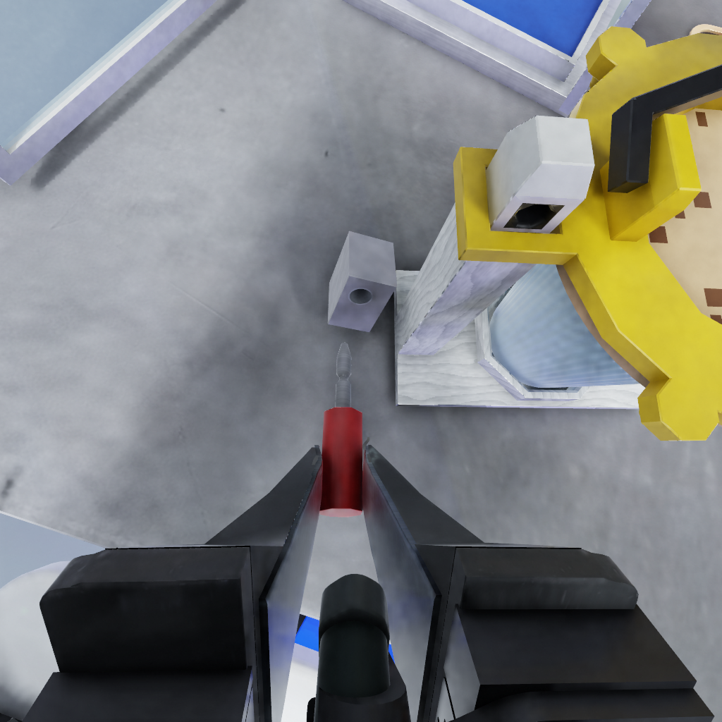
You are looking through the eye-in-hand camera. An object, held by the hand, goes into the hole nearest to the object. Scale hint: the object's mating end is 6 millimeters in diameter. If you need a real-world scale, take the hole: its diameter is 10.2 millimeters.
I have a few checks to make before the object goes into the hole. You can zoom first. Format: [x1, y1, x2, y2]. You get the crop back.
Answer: [230, 260, 410, 440]
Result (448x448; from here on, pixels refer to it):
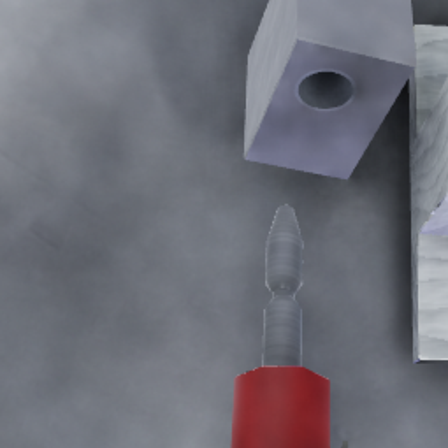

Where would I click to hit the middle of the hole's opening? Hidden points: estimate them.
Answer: [325, 90]

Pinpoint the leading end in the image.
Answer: [285, 208]

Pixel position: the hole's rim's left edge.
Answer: [298, 90]

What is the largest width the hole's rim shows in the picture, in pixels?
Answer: 55

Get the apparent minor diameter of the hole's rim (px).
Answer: 37

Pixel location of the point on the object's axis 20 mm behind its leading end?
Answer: [283, 313]

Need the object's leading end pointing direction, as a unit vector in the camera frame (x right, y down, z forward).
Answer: [0.00, -0.85, 0.53]

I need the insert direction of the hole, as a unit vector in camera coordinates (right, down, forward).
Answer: [-0.02, -0.84, 0.54]

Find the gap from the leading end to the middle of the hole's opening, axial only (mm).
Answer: 27.5

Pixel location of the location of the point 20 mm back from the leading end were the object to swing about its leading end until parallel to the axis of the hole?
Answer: [284, 313]

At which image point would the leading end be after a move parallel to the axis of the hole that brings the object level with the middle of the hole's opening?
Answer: [286, 85]

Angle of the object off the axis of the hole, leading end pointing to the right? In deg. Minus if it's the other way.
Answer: +1

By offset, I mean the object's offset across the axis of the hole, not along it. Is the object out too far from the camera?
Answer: No

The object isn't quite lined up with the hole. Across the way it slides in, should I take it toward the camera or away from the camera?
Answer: away
